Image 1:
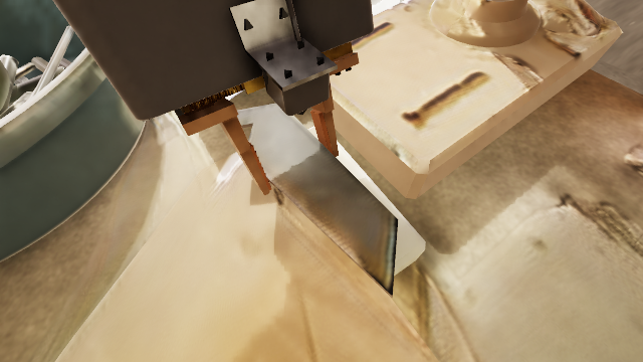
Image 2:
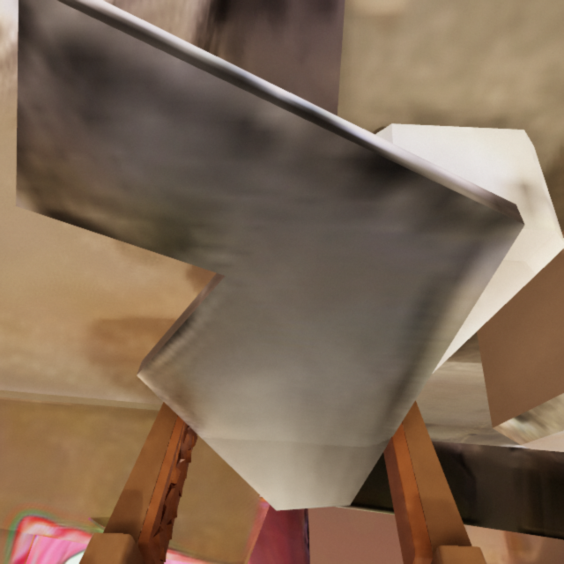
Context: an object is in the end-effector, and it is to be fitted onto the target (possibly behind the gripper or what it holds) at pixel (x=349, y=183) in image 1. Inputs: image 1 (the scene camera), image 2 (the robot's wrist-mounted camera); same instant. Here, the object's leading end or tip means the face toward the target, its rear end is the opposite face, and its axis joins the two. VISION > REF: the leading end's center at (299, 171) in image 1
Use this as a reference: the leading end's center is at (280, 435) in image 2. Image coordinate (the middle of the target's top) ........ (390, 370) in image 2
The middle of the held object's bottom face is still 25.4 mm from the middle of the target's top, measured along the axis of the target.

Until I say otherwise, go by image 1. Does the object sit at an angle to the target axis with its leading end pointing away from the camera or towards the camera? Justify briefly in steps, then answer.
Leading end at (299, 171)
10 mm back along its center line: (296, 162)
If it were straight, that would be at (297, 163)
The difference has a component of 1.7 px away from the camera
At about 1.22 px/mm, that's 1.7 / 1.22 = 1.4 mm
Its rear end leans asin(1.4 / 10) = 8° that way, so its leading end points towards the camera
Answer: towards
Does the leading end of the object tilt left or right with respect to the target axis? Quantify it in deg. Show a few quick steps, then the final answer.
Leading end at (299, 171)
10 mm back along its center line: (296, 162)
If it were straight, that would be at (297, 163)
The difference has a component of 1.0 px left
At about 1.5 px/mm, that's 1.0 / 1.5 = 0.7 mm
Its rear end leans asin(0.7 / 10) = 4° that way, so its leading end points right
Answer: right, 4°
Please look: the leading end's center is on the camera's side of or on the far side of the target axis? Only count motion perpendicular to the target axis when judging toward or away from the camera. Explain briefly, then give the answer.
Image 1: leading end at (299, 171), target at (349, 183)
Image 2: leading end at (280, 435), target at (390, 370)
Let g be the gap along the axis, d the offset away from image 1's camera, and s the offset to the right in image 1
s ≈ -36.2 mm
In image 1 it looks 5.8 mm out along the axis: 0.52 g + 0.84 d + 0.14 s = 5.8
In image 2 it looks 17.4 mm out along the axis: 0.95 g - 0.23 d + 0.2 s = 17.4
Solving: g = 25.3 mm, d = -2.7 mm
Answer: camera's side
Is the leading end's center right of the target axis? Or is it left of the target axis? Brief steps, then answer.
Leading end at (299, 171), target at (349, 183)
Gap along the axis ≈ 25.4 mm
Pushed straight on, it lands at (303, 190)
Its miss has a component of 46.6 px left
Scale that way ≈ 1.29 px/mm
Offset = 46.6 / 1.29 = 36.1 mm
Answer: left
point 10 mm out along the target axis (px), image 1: (350, 176)
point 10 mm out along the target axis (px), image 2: (391, 401)
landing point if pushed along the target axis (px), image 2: (288, 345)
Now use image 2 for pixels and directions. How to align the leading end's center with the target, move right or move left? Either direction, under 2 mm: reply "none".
right
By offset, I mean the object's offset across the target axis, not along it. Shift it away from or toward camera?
Away
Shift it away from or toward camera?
Away
